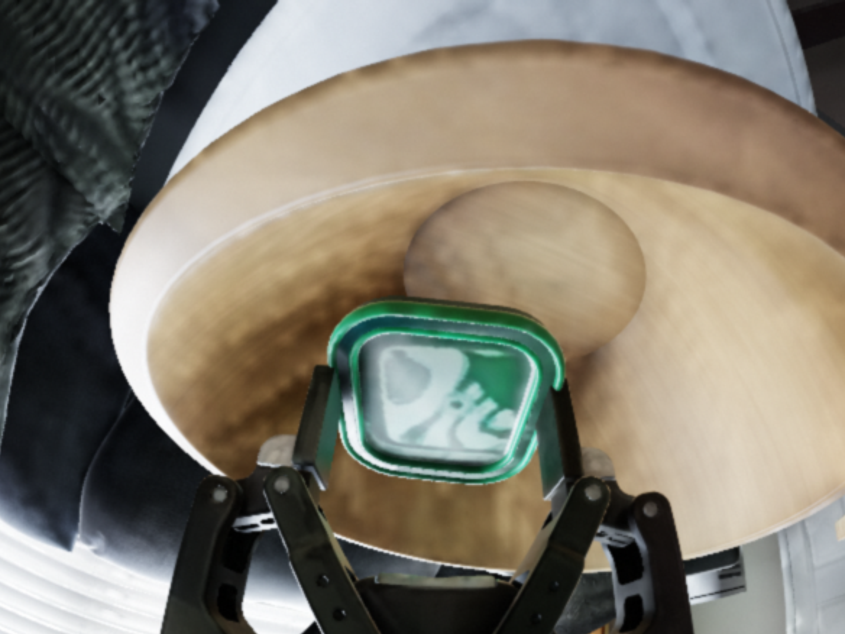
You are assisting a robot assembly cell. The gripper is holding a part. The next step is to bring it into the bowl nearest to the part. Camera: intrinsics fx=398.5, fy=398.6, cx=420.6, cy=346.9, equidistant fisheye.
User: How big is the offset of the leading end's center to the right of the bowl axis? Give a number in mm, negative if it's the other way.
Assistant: -29.1
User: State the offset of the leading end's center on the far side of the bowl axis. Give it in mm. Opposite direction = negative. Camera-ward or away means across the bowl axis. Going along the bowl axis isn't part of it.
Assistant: -33.6
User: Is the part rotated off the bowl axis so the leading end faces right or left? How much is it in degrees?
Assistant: 1° left
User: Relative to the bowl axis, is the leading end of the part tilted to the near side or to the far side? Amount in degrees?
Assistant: 12° to the far side
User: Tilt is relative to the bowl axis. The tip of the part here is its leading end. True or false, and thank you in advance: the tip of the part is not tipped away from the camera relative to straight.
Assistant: False
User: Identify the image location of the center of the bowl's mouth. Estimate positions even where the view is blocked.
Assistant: (512, 412)
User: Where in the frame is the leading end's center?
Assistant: (442, 398)
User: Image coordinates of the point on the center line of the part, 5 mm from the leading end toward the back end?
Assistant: (440, 409)
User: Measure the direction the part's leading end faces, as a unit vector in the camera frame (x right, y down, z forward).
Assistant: [0.11, -0.65, 0.75]
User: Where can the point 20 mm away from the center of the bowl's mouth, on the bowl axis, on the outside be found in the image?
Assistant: (513, 452)
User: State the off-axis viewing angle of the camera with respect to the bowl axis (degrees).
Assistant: 61
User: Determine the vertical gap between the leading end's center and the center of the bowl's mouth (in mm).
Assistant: 13.6
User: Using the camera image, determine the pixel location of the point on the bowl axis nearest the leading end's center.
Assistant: (513, 439)
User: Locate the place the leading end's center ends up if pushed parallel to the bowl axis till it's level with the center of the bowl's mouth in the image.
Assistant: (444, 368)
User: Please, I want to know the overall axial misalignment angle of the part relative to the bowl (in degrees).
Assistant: 12
